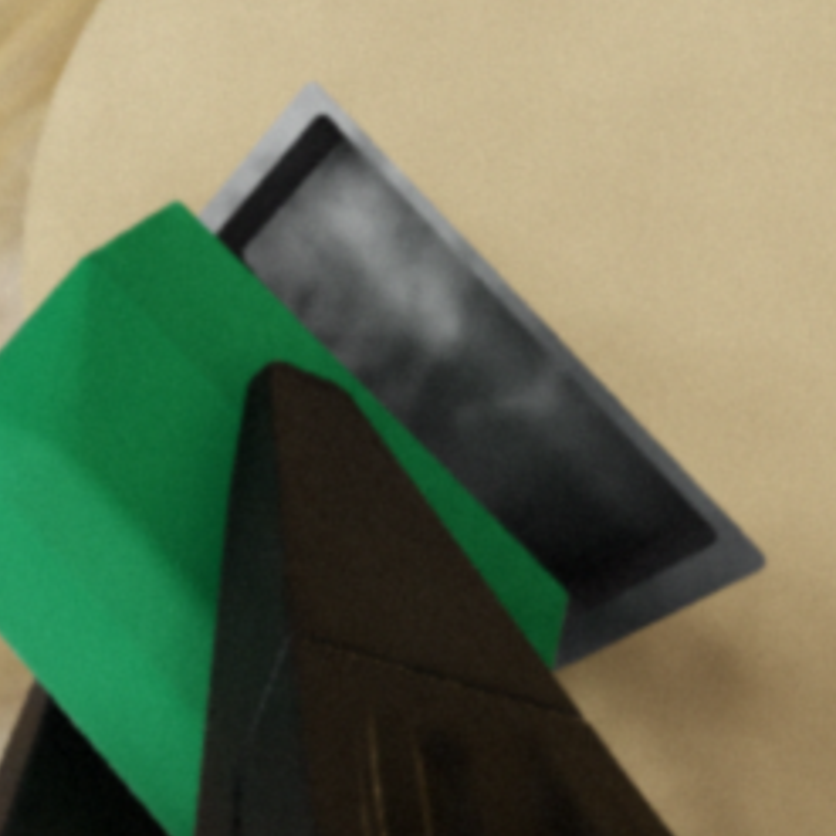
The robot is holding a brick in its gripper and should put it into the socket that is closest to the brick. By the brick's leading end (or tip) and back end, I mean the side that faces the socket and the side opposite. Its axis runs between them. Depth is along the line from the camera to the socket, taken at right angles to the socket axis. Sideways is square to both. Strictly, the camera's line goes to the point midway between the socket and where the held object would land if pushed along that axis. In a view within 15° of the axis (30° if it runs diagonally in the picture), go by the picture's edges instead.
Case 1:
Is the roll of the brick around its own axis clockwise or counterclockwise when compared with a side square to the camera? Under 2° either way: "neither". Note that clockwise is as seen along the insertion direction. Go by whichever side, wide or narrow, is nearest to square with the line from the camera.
clockwise
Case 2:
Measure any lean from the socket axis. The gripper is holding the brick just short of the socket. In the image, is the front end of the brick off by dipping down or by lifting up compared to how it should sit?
up
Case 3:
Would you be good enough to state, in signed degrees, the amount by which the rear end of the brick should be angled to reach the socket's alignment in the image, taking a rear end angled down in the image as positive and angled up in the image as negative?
-13.2°
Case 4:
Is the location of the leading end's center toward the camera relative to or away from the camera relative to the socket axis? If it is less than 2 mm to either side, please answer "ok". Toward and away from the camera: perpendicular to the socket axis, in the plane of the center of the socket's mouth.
away
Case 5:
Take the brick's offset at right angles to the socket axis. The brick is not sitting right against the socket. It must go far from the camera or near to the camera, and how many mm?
Near to the camera, by 14.1 mm.
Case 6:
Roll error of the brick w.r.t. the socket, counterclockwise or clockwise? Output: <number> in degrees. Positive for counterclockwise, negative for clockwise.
-2.0
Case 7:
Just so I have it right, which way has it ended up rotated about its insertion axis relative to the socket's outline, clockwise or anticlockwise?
Clockwise
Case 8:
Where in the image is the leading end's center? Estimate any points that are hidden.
[287, 447]
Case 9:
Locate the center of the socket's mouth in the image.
[404, 378]
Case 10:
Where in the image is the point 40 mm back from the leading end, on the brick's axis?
[105, 693]
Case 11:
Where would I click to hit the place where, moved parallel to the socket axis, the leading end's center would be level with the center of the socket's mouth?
[325, 422]
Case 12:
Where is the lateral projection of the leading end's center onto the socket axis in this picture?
[369, 402]
